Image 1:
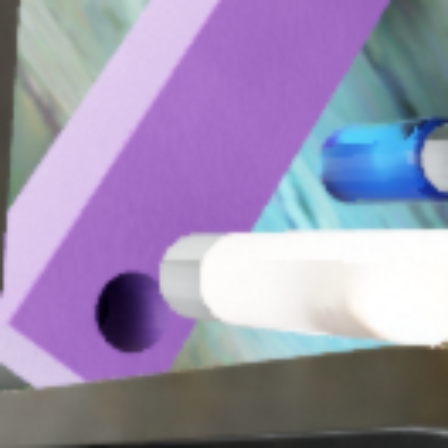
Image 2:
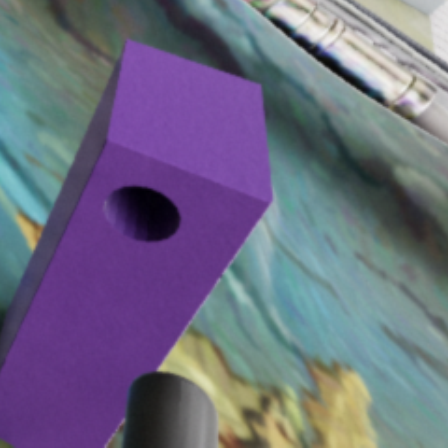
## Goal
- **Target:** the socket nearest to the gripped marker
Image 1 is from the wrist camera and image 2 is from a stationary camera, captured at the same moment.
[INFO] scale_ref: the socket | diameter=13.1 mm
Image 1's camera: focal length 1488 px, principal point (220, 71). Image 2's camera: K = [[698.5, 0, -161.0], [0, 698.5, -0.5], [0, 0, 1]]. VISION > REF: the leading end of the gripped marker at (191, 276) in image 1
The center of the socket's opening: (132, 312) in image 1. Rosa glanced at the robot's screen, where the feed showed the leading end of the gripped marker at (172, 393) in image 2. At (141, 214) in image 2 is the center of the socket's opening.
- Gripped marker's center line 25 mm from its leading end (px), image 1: (275, 280)
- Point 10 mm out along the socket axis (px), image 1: (158, 313)
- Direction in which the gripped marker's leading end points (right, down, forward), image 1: [-0.45, 0.10, 0.89]
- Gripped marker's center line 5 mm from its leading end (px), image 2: (170, 424)
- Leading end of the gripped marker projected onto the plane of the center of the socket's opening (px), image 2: (180, 238)
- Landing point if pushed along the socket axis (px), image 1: (103, 275)

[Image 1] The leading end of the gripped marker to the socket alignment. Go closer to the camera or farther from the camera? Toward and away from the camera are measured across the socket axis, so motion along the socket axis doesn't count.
Farther

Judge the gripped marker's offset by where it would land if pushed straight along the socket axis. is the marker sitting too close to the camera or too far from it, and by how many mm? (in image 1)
too close to the camera, 5.5 mm
